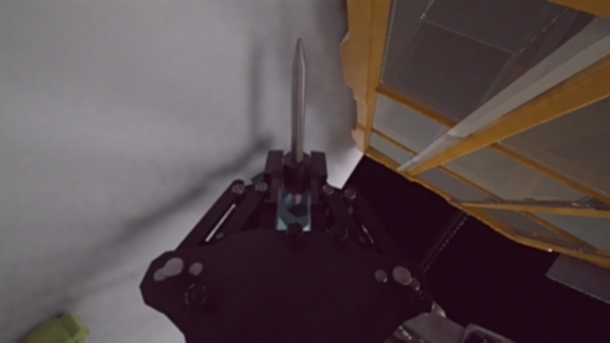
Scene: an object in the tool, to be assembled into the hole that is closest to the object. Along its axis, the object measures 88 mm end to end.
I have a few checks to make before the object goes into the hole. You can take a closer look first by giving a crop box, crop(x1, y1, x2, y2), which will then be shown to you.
crop(230, 130, 370, 270)
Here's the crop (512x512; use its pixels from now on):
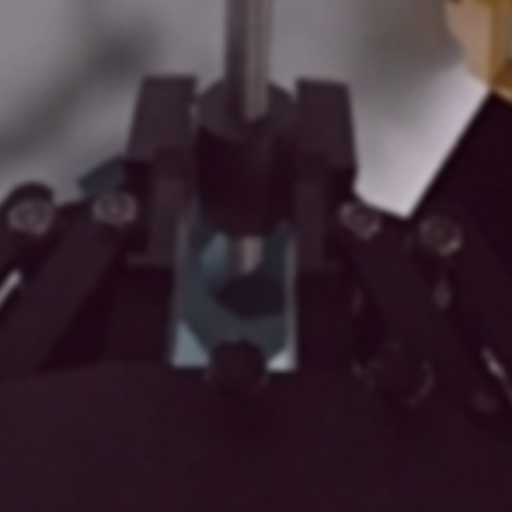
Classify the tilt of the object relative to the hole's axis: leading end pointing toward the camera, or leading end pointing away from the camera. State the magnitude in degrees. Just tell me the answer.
18 degrees toward
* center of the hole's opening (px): (256, 267)
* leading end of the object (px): (242, 267)
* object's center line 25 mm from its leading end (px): (244, 158)
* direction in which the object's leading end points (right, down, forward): [-0.04, 0.73, 0.68]
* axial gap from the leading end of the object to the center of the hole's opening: 1.3 mm
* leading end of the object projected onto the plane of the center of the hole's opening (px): (242, 269)
